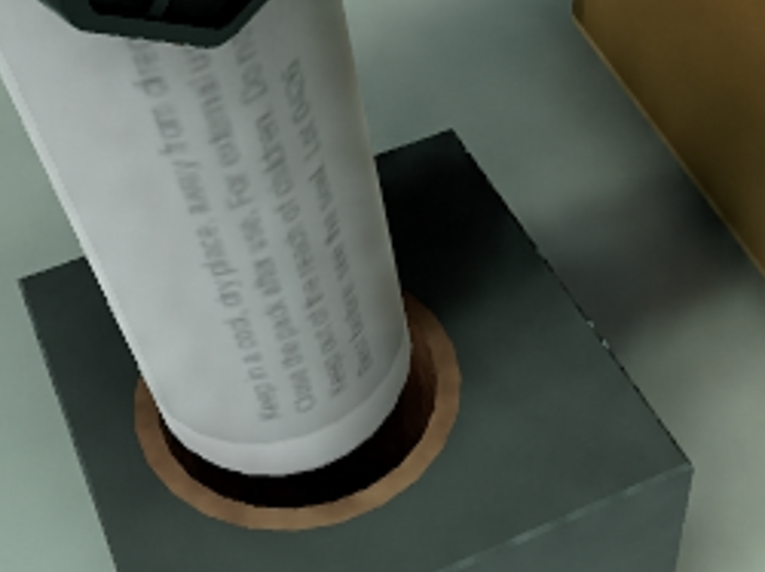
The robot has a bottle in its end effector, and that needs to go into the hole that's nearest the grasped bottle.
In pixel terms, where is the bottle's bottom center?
(286, 372)
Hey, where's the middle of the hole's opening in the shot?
(297, 387)
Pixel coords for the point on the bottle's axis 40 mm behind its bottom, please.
(199, 108)
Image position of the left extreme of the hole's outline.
(157, 414)
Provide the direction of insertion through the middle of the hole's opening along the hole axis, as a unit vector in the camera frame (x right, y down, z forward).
[0.05, 0.68, 0.74]
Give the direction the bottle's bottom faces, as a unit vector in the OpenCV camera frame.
[0.11, 0.63, 0.77]
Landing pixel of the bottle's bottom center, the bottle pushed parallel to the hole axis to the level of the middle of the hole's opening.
(287, 378)
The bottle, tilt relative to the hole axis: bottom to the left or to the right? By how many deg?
right, 4.4°
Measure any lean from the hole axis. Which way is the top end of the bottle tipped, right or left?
It's tipped left.
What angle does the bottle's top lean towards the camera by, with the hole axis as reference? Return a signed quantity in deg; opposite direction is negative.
2.3
